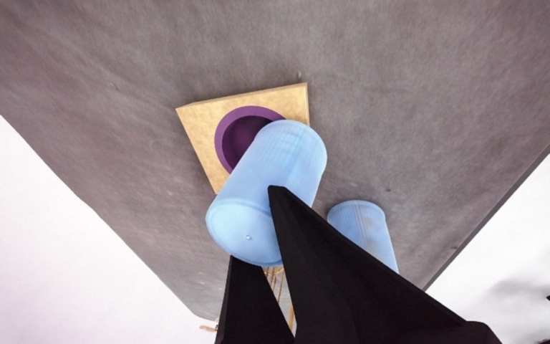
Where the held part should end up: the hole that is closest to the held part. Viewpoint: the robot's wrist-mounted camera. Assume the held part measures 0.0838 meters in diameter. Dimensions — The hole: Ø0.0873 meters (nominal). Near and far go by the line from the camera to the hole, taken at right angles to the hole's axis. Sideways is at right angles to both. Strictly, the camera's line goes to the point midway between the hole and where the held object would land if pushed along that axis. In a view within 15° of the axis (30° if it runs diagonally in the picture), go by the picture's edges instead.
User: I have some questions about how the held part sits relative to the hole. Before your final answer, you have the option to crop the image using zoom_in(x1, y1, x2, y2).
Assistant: zoom_in(170, 70, 400, 300)
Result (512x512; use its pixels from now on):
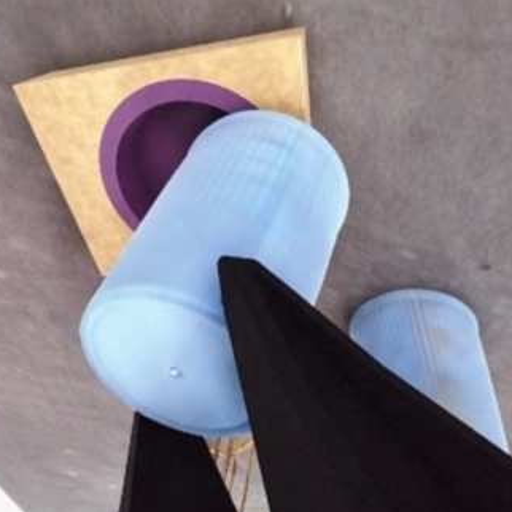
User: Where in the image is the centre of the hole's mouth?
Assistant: (194, 185)
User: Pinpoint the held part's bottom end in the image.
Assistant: (261, 194)
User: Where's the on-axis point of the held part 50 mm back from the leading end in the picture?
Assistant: (234, 251)
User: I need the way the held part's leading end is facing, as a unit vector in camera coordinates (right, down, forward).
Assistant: [0.27, -0.51, 0.82]
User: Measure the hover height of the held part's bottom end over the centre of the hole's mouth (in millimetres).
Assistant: 4.0 mm
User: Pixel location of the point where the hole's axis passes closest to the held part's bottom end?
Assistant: (191, 189)
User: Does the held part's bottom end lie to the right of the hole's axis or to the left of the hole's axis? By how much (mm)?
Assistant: Right, 33.3 mm
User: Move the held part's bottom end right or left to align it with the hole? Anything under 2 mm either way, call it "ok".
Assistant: Left
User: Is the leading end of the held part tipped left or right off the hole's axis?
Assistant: Right
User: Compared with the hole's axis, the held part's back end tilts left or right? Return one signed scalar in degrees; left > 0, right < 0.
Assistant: 5
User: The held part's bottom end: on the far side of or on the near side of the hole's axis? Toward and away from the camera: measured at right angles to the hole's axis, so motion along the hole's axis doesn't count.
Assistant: Near side
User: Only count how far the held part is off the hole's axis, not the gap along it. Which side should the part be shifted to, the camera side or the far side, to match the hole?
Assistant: The far side, 14.4 mm.
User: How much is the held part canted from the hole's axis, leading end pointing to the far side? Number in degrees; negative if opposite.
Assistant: 0
